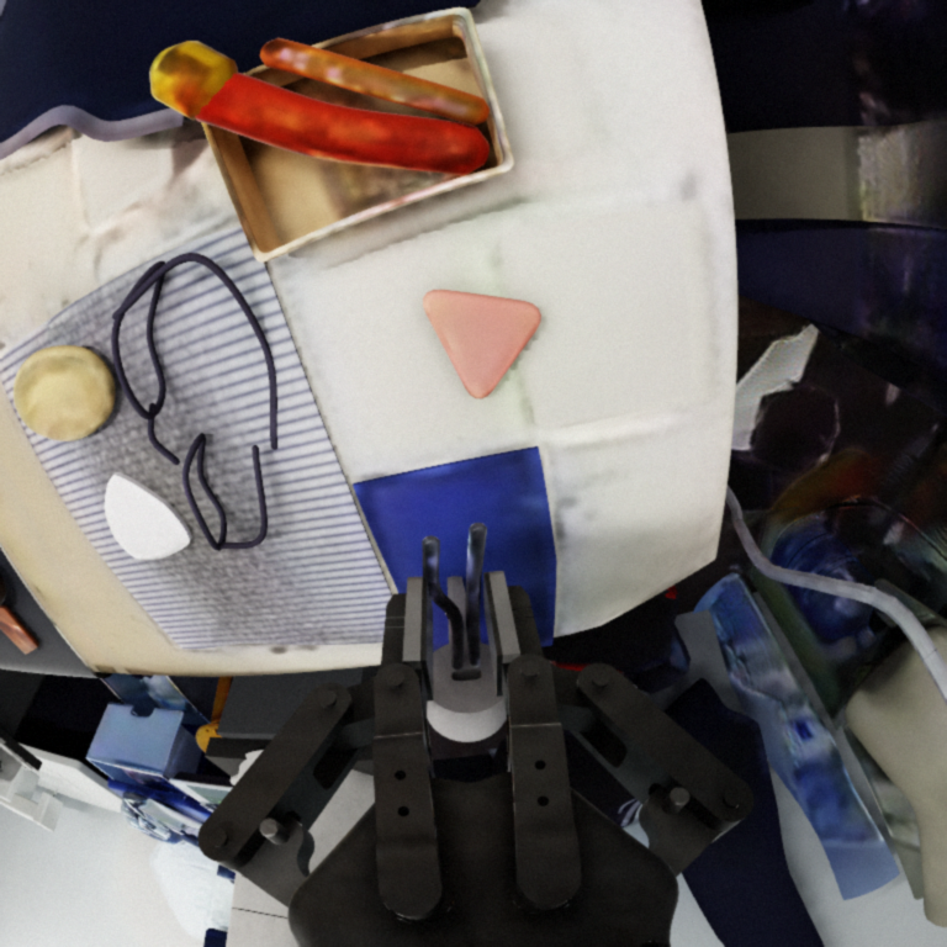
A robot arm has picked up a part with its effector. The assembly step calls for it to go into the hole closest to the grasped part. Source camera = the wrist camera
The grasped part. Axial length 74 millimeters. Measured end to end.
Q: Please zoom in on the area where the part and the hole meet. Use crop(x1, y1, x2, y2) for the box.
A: crop(400, 580, 530, 710)
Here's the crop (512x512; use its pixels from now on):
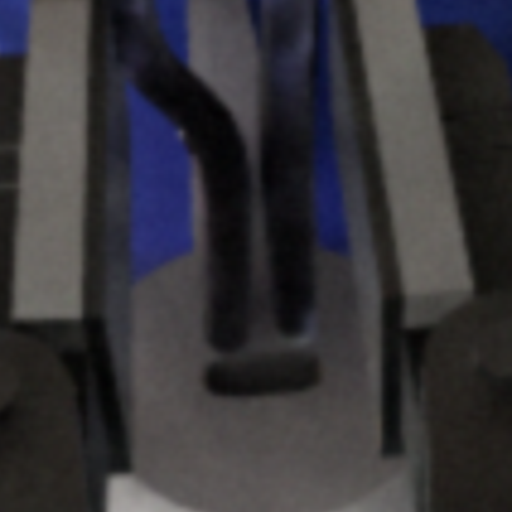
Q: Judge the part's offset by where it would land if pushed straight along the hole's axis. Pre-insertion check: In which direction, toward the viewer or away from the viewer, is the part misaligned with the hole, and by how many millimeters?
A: Away from the viewer, 3.1 mm
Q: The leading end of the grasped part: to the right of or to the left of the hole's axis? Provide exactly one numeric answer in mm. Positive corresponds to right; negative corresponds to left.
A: -0.1
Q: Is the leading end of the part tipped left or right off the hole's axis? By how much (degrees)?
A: right, 0.4 degrees
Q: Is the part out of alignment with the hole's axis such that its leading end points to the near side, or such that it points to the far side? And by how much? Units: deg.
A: near side, 0.4 degrees
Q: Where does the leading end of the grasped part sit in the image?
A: (262, 341)
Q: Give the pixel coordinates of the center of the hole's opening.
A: (263, 374)
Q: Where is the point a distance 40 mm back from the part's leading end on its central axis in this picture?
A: (259, 86)
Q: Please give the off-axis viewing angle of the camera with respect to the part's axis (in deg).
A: 34.9 degrees
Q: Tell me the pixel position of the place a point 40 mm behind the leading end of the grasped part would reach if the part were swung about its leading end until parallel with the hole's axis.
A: (262, 88)
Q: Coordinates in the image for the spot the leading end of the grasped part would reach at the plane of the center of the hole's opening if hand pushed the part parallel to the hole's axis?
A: (262, 351)
